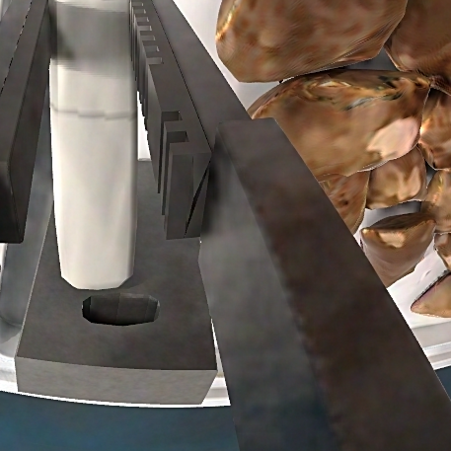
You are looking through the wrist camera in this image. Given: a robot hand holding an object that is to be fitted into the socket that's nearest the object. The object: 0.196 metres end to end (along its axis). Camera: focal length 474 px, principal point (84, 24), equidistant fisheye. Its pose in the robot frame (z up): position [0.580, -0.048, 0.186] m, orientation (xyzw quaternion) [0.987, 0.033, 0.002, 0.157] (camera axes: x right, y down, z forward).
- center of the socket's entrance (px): (121, 308)
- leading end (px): (97, 284)
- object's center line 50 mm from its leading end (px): (96, 135)
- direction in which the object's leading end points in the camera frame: [0.02, 0.95, 0.30]
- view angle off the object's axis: 41°
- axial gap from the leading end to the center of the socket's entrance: 11 mm
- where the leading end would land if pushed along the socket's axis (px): (94, 306)

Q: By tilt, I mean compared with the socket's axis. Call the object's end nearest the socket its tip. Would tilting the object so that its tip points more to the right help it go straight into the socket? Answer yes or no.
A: no

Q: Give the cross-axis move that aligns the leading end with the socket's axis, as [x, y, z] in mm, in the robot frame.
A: [7.8, 0.1, 0.9]

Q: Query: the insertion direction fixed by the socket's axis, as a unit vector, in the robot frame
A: [0.02, -1.00, 0.00]

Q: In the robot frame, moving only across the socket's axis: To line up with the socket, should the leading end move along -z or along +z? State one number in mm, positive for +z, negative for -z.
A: 1

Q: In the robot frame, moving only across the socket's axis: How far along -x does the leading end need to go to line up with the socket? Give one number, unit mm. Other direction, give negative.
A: -8

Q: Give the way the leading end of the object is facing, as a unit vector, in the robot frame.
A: [0.08, -1.00, 0.01]
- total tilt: 4°
